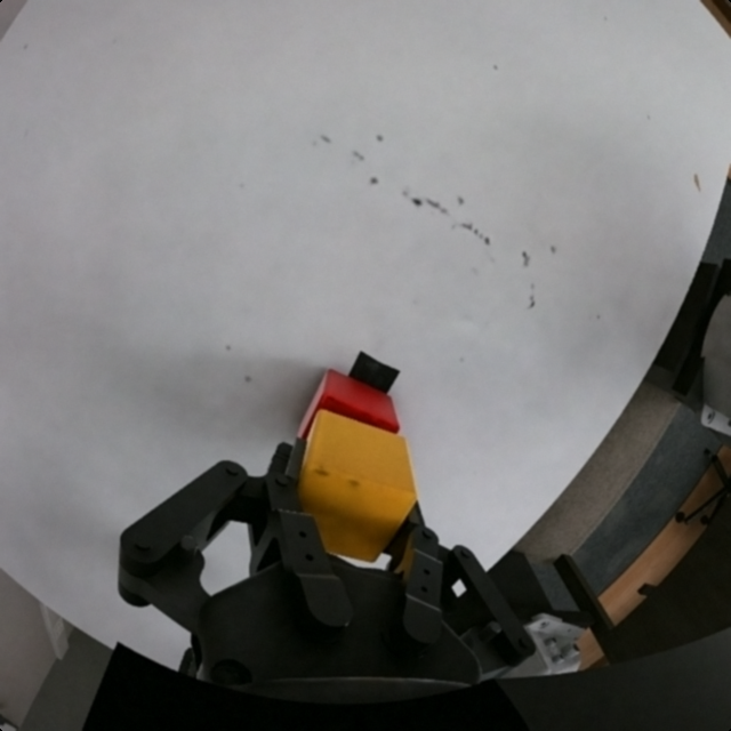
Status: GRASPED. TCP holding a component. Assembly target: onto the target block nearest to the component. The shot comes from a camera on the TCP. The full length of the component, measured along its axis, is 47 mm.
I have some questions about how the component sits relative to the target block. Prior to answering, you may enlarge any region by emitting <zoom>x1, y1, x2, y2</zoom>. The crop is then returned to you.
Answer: <zoom>260, 390, 460, 590</zoom>
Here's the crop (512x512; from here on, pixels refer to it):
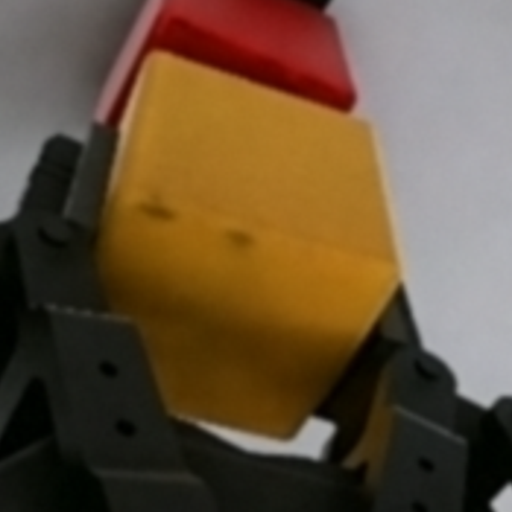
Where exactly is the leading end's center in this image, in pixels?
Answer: (224, 175)
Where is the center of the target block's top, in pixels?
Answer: (214, 144)
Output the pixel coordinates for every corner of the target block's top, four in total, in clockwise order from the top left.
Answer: (161, 9), (361, 98), (261, 259), (75, 184)
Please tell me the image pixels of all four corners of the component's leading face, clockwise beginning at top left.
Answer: (151, 44), (375, 119), (287, 283), (85, 221)
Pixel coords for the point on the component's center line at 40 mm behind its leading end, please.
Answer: (216, 308)
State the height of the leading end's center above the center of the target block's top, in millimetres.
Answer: 10.6 mm
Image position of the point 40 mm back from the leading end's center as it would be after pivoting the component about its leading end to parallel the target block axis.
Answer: (222, 297)
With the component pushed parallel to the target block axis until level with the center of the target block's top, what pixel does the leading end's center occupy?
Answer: (224, 149)
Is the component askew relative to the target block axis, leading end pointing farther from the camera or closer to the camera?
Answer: Closer
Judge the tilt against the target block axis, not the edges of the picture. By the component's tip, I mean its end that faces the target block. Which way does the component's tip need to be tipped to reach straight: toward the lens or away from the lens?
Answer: Away from the lens, by 3.7°.
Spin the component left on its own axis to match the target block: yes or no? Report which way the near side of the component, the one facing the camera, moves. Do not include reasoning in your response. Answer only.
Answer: No
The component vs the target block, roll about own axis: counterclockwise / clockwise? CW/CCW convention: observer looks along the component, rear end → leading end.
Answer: Counterclockwise
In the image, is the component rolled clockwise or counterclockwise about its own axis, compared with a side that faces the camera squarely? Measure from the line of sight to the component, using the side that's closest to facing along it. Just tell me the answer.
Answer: Clockwise
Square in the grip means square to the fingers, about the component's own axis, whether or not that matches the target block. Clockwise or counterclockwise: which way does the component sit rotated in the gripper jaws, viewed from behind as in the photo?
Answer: Counterclockwise
